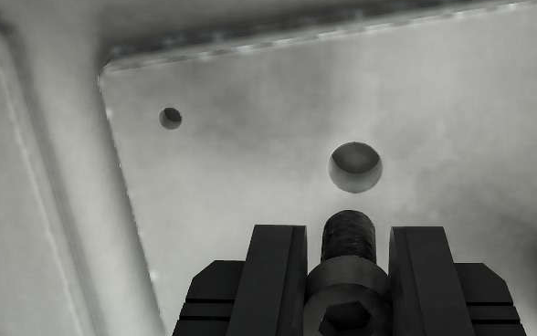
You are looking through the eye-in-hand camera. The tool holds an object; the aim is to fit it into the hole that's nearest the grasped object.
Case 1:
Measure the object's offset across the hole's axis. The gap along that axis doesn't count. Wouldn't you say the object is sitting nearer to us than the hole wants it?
No

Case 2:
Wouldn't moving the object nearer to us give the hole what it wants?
Yes

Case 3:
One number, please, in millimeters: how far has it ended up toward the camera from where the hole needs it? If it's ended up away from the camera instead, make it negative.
-5.7 mm
